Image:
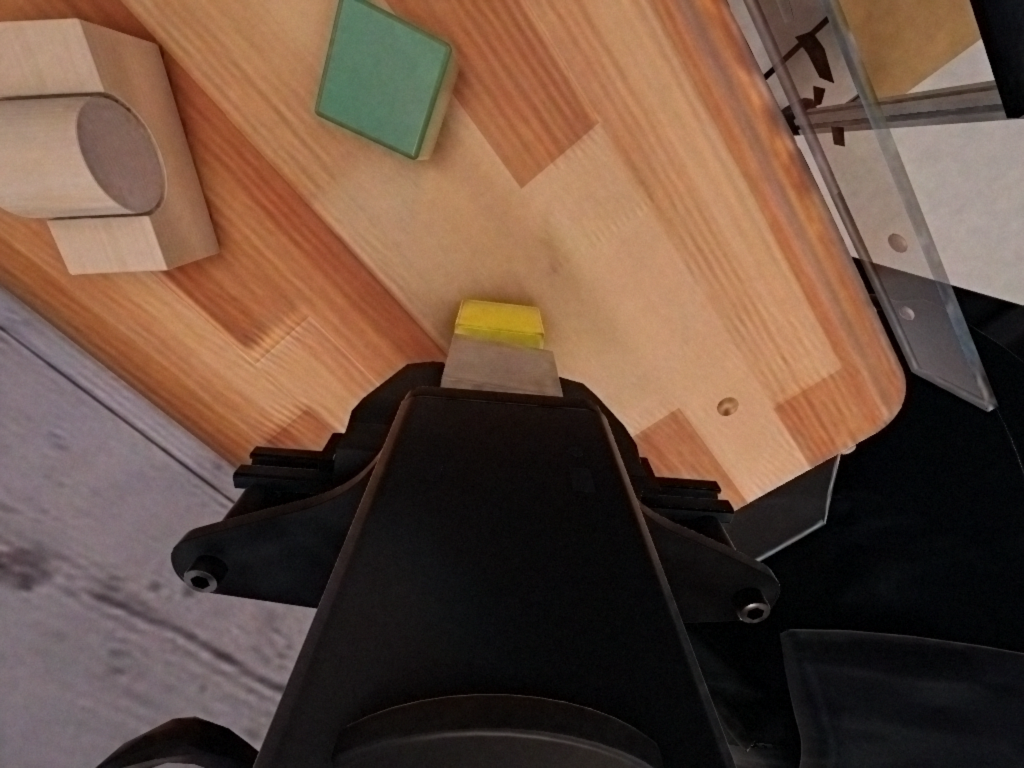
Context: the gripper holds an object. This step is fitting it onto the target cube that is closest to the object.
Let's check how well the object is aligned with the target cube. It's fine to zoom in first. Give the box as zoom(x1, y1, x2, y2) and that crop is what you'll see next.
zoom(380, 270, 590, 480)
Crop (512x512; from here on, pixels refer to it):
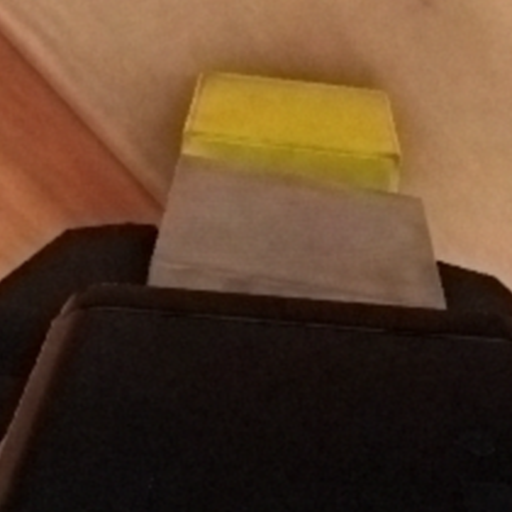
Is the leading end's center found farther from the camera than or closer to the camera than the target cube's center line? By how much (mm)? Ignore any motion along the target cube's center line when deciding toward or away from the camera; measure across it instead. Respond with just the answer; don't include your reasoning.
0.4 mm closer
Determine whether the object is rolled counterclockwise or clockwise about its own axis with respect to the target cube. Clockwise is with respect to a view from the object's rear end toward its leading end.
clockwise
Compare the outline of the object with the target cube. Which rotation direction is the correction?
Counterclockwise
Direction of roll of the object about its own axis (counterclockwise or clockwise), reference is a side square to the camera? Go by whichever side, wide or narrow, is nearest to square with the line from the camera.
clockwise
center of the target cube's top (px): (282, 242)
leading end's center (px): (280, 278)
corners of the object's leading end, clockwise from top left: (180, 149), (423, 195), (370, 392), (148, 355)
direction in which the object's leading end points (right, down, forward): [-0.01, -0.46, 0.89]
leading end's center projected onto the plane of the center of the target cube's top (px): (282, 240)
